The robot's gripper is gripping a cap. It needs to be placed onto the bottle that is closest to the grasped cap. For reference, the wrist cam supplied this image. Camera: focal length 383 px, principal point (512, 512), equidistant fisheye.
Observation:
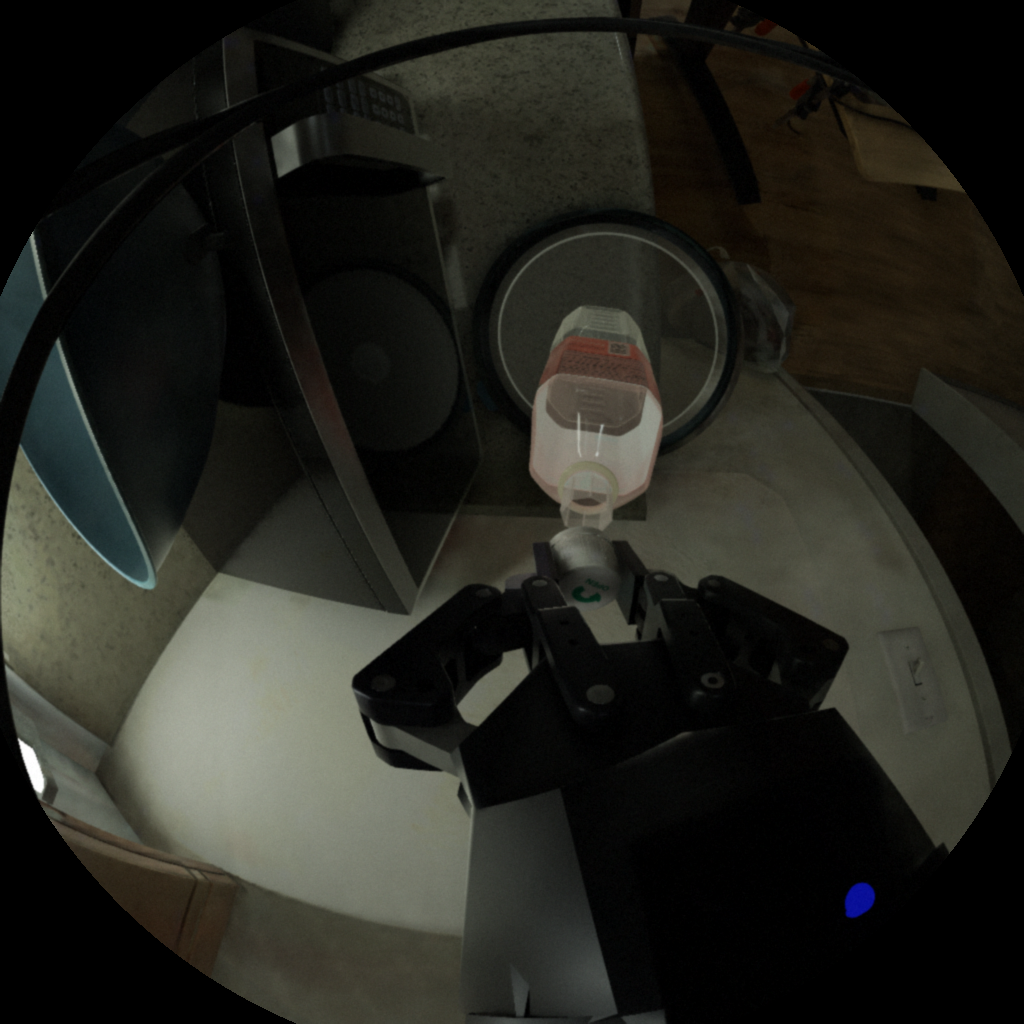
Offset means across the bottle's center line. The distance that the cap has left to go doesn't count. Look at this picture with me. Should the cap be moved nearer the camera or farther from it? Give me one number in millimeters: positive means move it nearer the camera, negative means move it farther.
+6.2 mm
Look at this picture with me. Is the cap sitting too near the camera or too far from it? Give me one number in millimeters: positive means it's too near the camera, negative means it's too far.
-6.2 mm
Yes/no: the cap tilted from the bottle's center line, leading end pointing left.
Yes
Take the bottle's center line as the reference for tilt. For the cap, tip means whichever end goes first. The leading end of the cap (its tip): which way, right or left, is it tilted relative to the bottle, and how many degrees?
Left, 13°
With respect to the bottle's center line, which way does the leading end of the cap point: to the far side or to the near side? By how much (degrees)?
Far side, 4°
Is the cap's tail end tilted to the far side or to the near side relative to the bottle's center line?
Near side
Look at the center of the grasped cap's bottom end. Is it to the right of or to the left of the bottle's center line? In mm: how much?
Left, 1.8 mm
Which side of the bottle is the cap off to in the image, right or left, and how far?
Left, 1.8 mm
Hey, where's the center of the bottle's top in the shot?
(586, 515)
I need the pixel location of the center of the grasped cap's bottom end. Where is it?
(578, 552)
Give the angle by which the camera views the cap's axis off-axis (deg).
45°
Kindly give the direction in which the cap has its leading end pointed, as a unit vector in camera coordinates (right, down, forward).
[-0.01, -0.61, 0.79]
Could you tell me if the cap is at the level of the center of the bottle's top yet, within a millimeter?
No
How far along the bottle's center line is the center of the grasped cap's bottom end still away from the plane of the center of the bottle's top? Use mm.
18.2 mm
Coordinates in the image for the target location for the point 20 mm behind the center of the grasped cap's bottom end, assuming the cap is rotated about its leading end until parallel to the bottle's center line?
(573, 586)
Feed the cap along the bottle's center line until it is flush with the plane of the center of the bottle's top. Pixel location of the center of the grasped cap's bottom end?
(581, 525)
